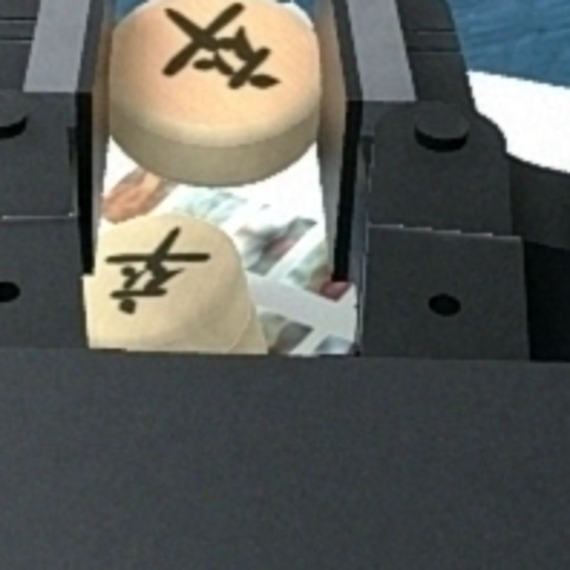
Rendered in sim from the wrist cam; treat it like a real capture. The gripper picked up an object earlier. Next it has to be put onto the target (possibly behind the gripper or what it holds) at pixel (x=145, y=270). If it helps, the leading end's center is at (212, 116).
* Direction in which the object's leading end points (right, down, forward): [-0.01, 0.75, 0.66]
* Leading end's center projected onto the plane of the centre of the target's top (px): (269, 315)

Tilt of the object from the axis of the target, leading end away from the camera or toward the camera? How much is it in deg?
Away, 11 deg

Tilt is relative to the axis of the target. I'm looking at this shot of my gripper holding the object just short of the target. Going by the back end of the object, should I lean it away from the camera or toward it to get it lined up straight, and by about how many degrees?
Away from the camera, 11°

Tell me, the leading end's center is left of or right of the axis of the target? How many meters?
Right, 0.014 m

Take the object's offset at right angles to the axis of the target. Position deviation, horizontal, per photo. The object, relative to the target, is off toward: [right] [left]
Right

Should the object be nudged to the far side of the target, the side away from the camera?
Yes

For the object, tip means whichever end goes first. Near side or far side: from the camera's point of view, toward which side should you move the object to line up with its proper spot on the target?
Far side
